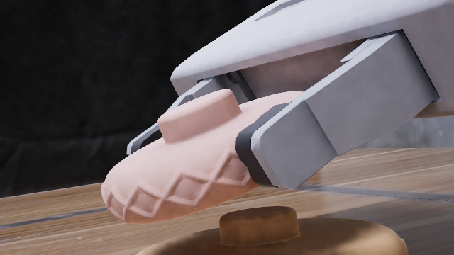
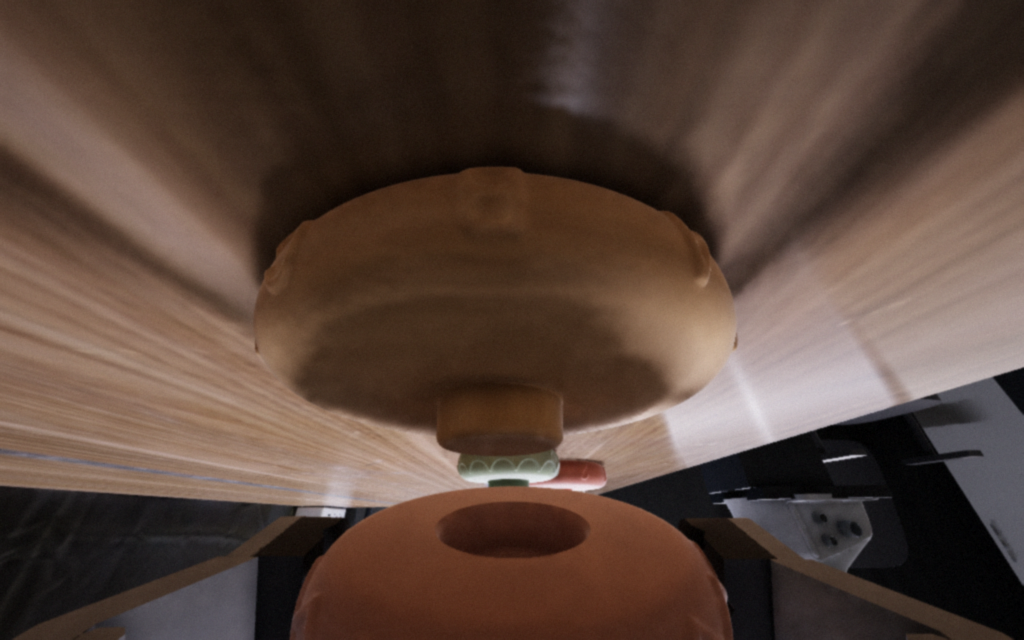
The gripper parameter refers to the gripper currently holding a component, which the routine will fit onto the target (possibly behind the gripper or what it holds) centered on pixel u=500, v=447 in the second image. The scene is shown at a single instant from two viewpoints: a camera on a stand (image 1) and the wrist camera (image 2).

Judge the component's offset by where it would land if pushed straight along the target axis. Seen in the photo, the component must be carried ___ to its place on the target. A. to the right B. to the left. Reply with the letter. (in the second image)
B
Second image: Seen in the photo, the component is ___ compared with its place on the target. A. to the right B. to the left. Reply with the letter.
A
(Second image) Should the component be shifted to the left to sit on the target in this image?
Yes
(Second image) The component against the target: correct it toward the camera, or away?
toward the camera
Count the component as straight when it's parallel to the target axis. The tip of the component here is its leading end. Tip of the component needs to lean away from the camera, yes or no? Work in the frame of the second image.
Yes
